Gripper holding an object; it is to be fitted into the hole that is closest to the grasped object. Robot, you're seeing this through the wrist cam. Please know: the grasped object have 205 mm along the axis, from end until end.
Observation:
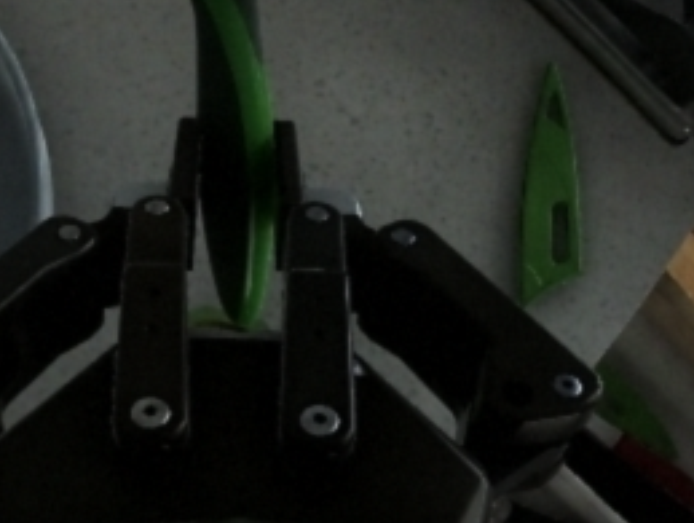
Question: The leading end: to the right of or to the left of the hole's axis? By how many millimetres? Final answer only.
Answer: right, 4.2 mm
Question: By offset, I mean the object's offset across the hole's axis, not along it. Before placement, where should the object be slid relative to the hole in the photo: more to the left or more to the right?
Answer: It should be slid more to the left.
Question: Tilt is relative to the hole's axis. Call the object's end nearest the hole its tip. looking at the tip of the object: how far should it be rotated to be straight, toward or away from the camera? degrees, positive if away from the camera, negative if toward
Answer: -6.3°
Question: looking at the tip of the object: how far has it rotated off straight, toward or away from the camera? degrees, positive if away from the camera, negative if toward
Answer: +6.3°
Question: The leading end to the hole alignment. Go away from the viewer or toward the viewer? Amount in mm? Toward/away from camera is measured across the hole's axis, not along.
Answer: toward, 0.5 mm
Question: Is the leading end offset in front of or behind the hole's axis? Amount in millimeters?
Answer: behind, 0.5 mm
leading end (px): (243,324)
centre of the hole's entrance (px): (225,337)
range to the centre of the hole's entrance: 23.0 cm
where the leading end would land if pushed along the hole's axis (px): (240,339)
